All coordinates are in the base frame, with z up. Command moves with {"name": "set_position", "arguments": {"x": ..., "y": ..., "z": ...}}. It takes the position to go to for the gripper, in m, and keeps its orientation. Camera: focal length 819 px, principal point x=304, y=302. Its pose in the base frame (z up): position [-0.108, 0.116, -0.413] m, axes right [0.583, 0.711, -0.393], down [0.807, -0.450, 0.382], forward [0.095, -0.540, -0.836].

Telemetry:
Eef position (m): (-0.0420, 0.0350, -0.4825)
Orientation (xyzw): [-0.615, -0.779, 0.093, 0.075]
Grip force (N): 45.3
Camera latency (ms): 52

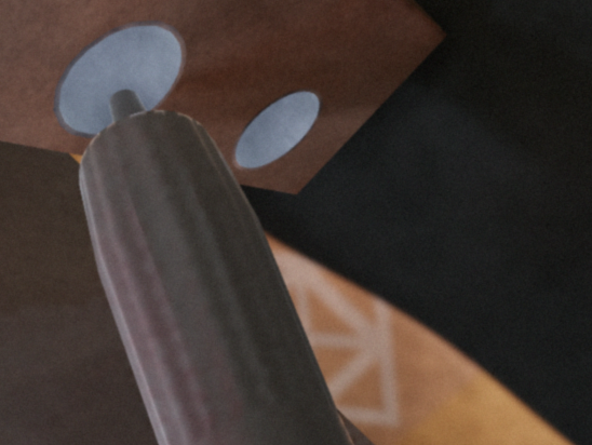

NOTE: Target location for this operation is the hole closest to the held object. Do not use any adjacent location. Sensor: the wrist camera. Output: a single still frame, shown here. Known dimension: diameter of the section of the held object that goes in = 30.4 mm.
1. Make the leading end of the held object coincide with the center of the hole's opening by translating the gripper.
{"name": "set_position", "arguments": {"x": -0.0465, "y": 0.0353, "z": -0.4860}}

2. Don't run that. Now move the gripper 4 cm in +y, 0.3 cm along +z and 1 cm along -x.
{"name": "set_position", "arguments": {"x": -0.0520, "y": 0.0750, "z": -0.4795}}

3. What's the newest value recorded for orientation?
[-0.615, -0.779, 0.093, 0.075]
